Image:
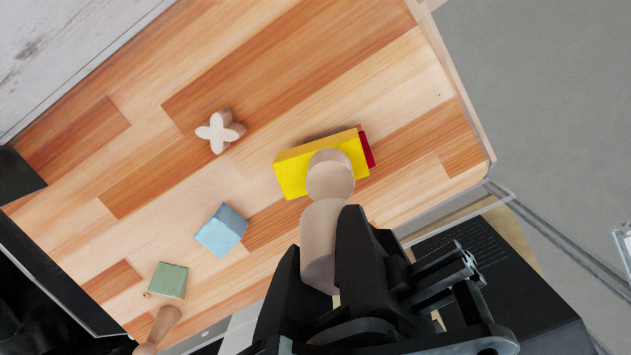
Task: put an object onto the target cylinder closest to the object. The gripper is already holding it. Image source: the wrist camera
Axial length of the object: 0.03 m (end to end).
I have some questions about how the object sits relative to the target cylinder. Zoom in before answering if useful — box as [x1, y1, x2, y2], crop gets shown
[260, 120, 410, 270]
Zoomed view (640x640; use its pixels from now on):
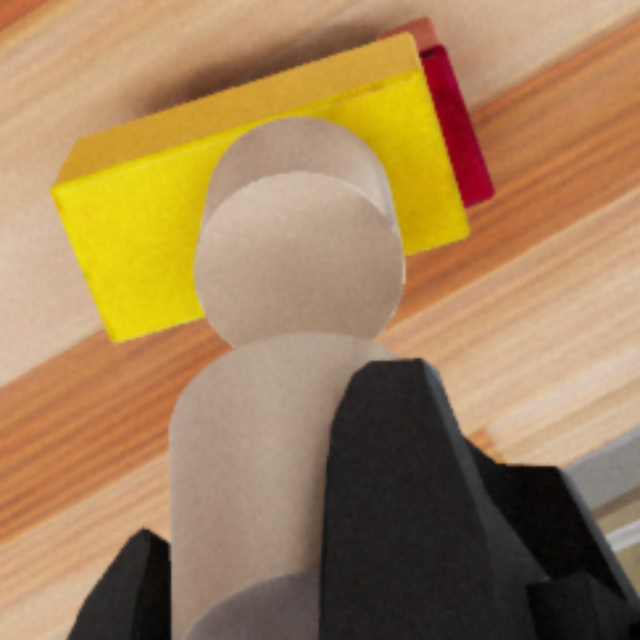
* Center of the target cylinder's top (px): (299, 274)
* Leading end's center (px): (301, 426)
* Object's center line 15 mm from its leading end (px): (314, 534)
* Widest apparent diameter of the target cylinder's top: 213 px
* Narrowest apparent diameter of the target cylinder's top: 197 px
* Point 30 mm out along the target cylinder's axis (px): (300, 368)
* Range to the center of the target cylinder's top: 18.7 cm
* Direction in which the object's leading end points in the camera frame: [-0.05, -0.62, 0.78]
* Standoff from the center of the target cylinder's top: 38 mm
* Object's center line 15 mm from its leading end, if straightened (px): (302, 496)
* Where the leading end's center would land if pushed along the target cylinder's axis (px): (300, 295)
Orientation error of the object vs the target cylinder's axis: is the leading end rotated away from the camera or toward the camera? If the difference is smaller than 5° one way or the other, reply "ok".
Toward
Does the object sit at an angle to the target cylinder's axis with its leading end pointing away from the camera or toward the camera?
Toward
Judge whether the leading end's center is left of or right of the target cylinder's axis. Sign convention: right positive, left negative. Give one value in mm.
0
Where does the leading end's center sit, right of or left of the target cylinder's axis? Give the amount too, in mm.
0 mm
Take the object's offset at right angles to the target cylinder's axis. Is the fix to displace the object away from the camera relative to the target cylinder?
No
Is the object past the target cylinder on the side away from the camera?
Yes
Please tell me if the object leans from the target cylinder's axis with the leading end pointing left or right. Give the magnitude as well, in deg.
Left, 5°
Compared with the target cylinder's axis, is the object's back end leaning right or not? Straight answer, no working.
Yes
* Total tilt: 19°
